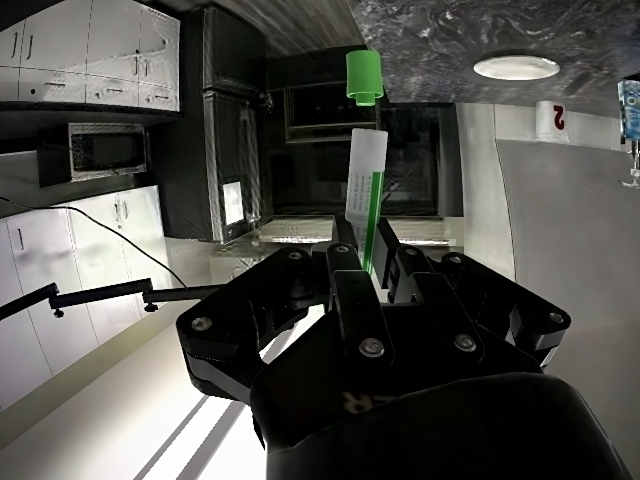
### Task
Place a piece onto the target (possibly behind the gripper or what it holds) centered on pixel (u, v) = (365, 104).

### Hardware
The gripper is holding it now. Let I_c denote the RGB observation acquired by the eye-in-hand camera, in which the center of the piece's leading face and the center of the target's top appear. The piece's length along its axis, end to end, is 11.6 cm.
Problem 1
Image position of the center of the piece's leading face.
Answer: [370, 129]
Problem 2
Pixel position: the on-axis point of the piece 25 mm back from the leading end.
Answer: [365, 180]
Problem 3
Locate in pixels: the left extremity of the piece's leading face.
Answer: [352, 128]
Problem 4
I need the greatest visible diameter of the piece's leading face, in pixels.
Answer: 36
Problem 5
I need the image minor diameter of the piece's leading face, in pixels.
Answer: 1
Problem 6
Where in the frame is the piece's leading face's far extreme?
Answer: [370, 129]
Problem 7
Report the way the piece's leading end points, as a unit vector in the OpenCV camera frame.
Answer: [0.06, -0.93, -0.36]
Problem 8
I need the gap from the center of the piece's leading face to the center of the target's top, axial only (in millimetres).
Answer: 13.8
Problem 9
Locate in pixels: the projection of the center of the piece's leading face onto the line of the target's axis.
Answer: [366, 131]
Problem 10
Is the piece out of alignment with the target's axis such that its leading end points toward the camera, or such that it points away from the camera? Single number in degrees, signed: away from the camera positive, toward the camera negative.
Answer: -6
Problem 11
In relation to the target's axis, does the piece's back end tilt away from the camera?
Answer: yes
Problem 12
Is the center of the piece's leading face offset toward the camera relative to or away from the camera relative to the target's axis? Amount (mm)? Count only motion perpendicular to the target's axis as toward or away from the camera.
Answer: Can't tell exactly from this view: somewhere between 21.0 mm toward and 7.0 mm toward. I'd look again from closer, or from another side.
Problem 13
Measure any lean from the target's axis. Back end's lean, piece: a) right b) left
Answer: b
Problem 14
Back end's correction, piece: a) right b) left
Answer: a
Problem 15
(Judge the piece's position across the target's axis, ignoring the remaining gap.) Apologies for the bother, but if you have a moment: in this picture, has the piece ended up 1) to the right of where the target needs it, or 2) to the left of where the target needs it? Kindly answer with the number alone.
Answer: 1
